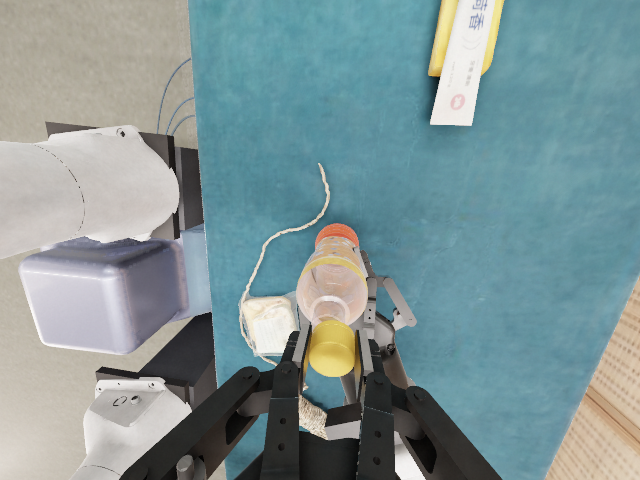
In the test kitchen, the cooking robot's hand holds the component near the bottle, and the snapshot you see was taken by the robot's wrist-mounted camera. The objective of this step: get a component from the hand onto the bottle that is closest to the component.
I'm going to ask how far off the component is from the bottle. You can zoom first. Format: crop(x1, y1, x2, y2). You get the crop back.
crop(290, 280, 390, 380)
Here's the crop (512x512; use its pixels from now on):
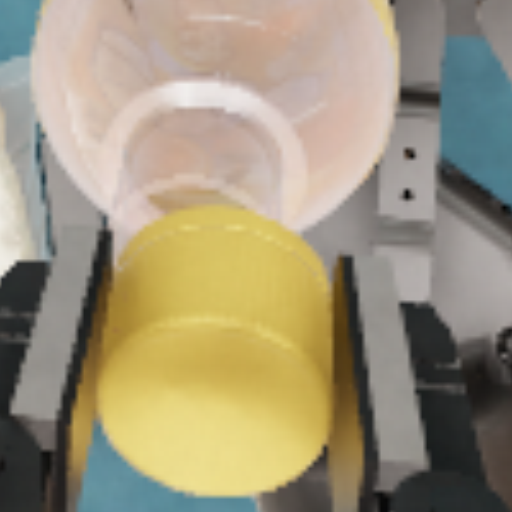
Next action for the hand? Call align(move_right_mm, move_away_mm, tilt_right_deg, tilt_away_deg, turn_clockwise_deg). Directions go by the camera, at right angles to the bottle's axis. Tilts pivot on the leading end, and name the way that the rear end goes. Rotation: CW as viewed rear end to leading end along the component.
align(-4.2, -4.0, 0, -5, 0)
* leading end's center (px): [220, 295]
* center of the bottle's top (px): [193, 254]
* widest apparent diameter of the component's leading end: 220 px
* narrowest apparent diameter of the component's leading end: 171 px
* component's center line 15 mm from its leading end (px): [214, 381]
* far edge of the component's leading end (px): [213, 378]
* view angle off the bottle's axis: 37°
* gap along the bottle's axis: 2.9 mm
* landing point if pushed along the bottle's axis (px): [221, 281]
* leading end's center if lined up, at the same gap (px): [191, 267]
